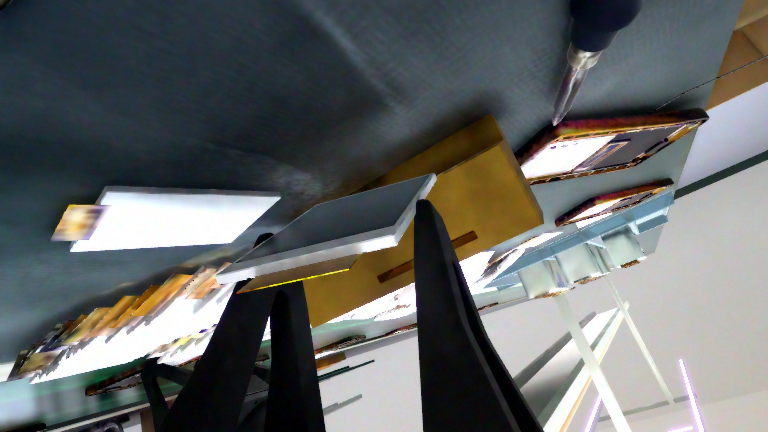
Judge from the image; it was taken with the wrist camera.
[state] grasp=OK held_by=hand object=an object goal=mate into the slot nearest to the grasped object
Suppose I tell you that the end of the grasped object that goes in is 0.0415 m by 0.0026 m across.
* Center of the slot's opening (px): [424, 258]
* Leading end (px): [374, 192]
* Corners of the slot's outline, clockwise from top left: [376, 276], [473, 229], [478, 238], [380, 283]
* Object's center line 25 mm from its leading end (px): [351, 215]
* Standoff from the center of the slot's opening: 0.0218 m
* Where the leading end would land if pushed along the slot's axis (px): [394, 182]

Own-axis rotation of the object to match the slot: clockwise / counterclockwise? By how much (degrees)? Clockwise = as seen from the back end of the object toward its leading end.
14 degrees counterclockwise

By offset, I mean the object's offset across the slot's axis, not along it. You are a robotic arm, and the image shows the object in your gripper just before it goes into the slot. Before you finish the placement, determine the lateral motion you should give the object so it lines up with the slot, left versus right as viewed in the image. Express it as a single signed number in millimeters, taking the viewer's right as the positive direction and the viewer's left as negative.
+12.1 mm

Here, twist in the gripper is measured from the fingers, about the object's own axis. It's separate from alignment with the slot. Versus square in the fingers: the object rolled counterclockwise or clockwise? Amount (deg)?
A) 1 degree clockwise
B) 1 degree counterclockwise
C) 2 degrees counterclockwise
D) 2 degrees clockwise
C

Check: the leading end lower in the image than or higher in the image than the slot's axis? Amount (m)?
0.0277 m higher

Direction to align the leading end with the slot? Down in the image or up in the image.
Down

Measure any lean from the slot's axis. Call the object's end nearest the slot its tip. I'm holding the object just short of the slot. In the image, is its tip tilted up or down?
Up

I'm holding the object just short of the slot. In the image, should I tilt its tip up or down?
Down

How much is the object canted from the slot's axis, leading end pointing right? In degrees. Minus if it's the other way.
-5

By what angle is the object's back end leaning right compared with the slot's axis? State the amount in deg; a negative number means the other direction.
5
